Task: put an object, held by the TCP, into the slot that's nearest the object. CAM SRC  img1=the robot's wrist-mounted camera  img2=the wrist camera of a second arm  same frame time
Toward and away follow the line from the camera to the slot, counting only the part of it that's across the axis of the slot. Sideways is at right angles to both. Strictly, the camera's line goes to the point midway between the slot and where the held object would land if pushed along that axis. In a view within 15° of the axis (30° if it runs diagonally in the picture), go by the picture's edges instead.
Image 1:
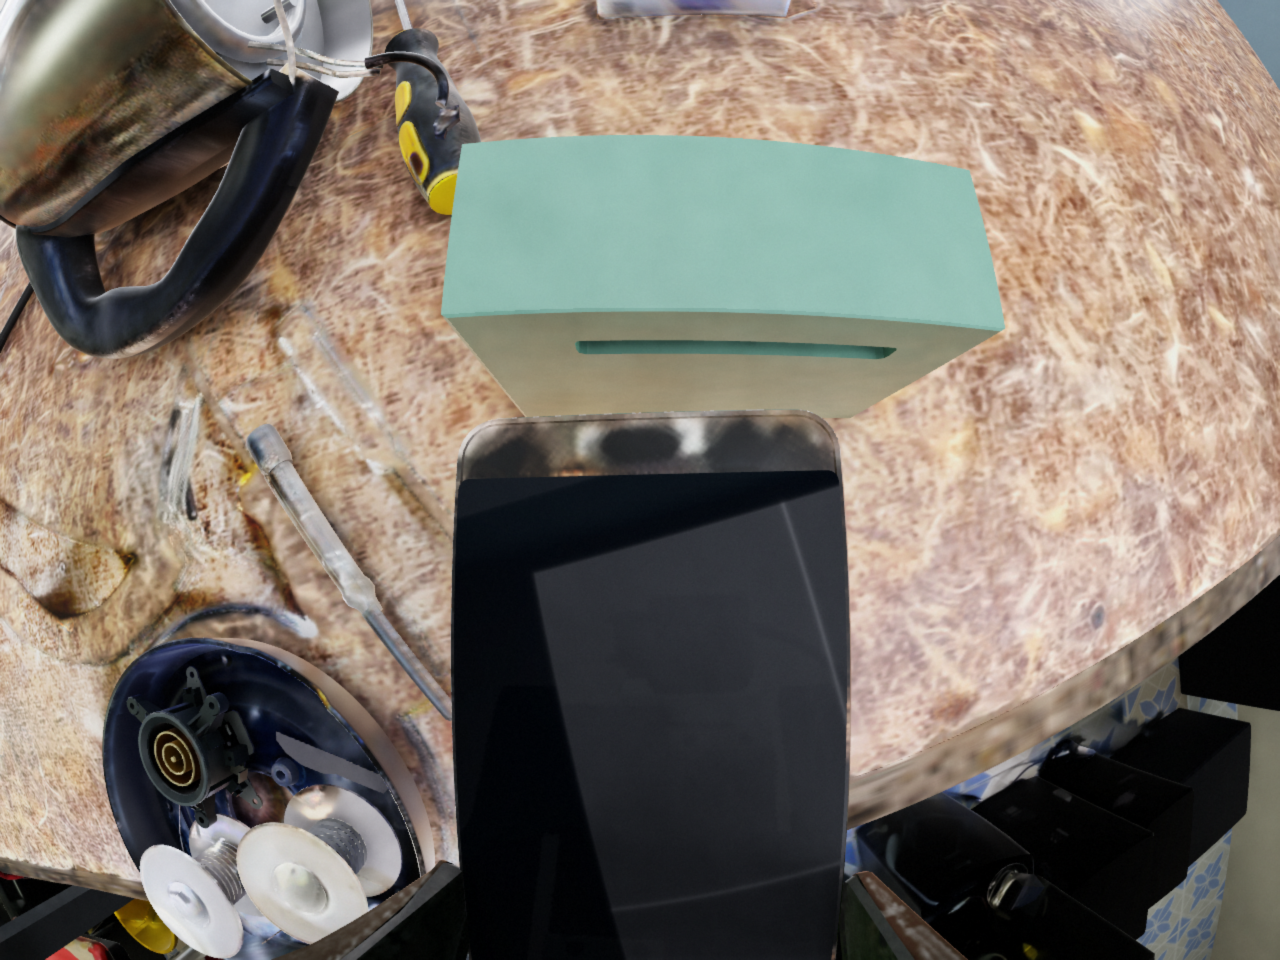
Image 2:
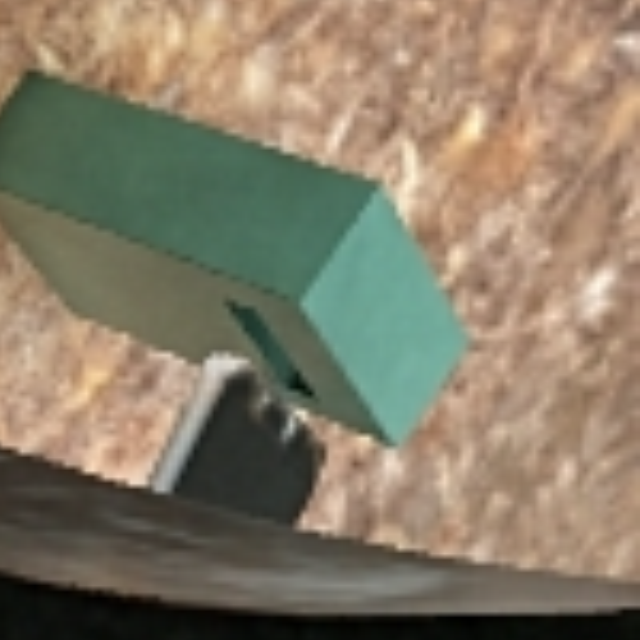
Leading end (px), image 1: (645, 416)
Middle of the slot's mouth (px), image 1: (741, 348)
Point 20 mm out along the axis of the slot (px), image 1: (745, 437)
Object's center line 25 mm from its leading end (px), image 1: (646, 551)
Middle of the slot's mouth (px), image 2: (271, 351)
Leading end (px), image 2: (273, 397)
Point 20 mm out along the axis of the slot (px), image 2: (235, 404)
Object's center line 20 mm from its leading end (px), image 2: (244, 457)
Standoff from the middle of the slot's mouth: 19 mm
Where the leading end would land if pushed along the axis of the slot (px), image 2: (308, 345)
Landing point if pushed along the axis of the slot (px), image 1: (644, 323)
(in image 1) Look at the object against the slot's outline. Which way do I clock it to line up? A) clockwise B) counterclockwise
A
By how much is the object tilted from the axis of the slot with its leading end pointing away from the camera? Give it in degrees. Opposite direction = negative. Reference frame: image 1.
7
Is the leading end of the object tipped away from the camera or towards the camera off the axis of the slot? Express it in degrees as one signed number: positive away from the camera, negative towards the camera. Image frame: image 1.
7
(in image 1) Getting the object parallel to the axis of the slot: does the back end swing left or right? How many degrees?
0°
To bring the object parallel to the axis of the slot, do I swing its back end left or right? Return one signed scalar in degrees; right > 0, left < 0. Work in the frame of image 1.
0
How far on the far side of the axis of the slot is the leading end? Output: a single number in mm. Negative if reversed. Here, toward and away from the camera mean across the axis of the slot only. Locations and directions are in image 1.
-17
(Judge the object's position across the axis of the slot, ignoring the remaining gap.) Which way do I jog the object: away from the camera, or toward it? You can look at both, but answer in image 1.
away
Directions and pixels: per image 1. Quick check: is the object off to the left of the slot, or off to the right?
It's off to the left.
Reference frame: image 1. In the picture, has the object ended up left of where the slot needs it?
Yes
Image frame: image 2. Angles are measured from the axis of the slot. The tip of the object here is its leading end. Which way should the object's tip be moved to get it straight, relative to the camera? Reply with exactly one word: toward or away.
toward
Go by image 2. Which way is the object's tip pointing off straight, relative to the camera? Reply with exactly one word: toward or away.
away
